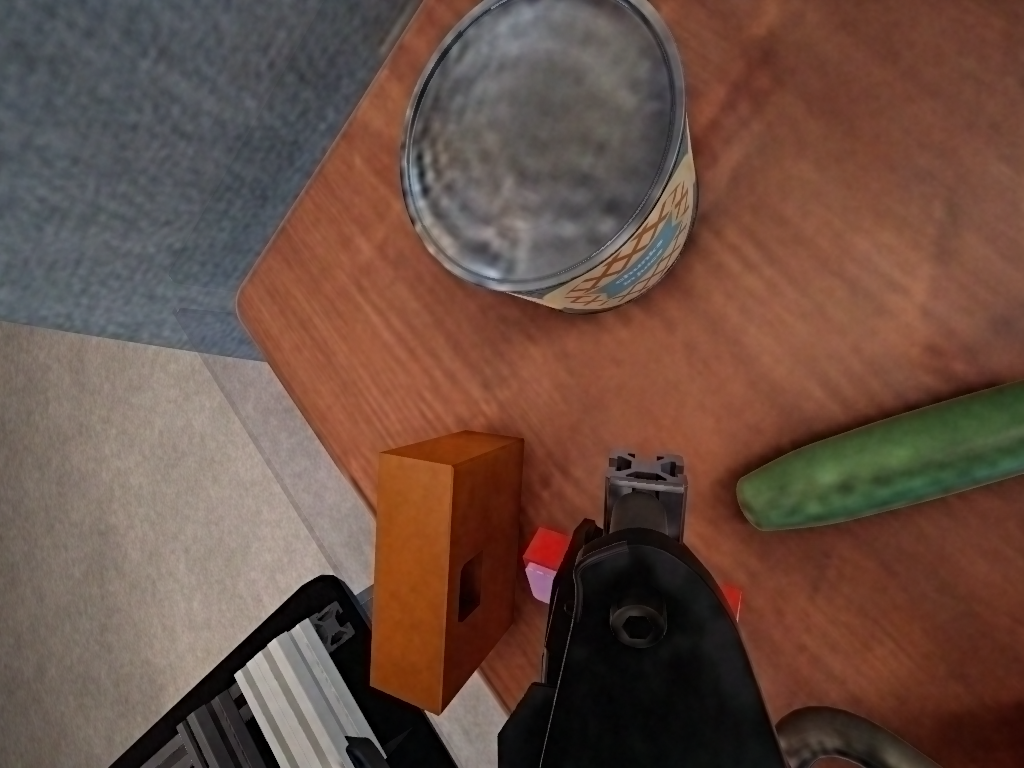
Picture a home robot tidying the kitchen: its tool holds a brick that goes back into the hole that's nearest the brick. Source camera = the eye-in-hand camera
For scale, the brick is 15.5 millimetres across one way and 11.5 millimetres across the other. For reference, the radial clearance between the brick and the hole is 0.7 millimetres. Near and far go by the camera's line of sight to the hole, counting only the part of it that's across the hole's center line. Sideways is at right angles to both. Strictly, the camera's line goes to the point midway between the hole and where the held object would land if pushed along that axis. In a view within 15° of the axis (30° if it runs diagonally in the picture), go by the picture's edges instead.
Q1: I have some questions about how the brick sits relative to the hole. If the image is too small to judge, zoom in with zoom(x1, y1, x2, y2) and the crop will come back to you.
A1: zoom(400, 460, 640, 700)
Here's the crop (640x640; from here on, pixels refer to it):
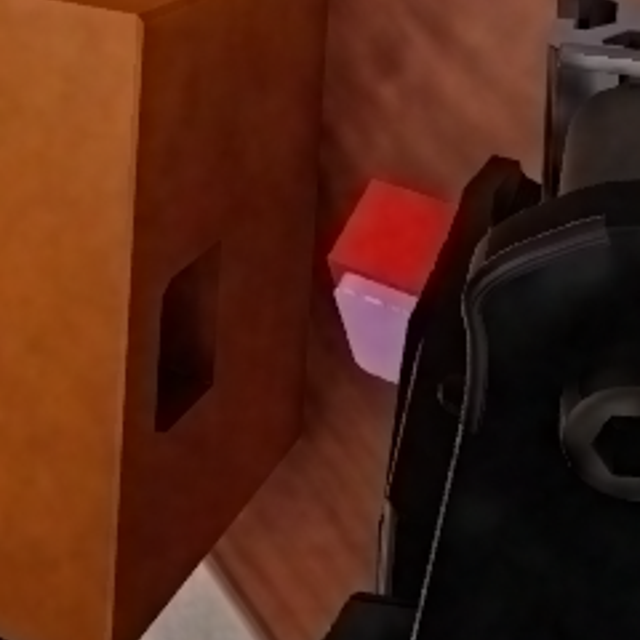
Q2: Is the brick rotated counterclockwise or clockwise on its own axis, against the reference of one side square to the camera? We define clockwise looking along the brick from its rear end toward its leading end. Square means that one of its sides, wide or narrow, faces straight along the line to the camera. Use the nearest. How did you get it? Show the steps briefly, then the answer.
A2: Across its leading end, its midline runs from (333,324) to (385,227)
Square to the camera, that would run from (341,334) to (377,216)
So it's rolled about 29° clockwise
Final answer: Clockwise
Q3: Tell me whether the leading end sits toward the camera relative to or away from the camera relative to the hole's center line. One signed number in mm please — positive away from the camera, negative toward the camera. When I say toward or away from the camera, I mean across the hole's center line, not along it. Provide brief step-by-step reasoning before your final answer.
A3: Leading end at (359,274), hole at (189,337)
Gap along the axis ≈ 19.6 mm
Pushed straight in, it lands at (185,229)
Its miss has a component of 31.8 px toward the camera
Scale that way ≈ 3.98 px/mm
Offset = 31.8 / 3.98 = 8.0 mm
Final answer: -8.0
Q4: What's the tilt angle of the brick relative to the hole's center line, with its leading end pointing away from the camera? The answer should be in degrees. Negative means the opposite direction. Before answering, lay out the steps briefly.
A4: If it were straight, the brick would be seen about 72° from end-on
It's seen about 67° from end-on
Its rear end leans 72 - 67 = 5° toward the camera, so its leading end points away from the camera
Final answer: 5
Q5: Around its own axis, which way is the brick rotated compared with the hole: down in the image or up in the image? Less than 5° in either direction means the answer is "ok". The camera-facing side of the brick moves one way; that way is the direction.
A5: Down
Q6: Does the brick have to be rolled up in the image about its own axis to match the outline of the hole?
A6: Yes
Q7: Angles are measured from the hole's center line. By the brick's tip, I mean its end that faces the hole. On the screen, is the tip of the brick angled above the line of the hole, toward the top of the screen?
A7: Yes
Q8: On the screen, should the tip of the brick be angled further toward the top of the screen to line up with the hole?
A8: No
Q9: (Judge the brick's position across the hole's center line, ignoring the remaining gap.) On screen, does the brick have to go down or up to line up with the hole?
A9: Down
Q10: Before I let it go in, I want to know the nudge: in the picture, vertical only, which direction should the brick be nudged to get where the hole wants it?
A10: Down
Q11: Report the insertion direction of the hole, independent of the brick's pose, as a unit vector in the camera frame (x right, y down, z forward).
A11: [-0.91, -0.08, 0.40]
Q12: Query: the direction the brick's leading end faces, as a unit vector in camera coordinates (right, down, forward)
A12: [-0.85, -0.12, 0.51]
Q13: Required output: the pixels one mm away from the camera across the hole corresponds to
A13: 3.8
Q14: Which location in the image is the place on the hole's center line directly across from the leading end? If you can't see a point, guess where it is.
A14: (359,387)
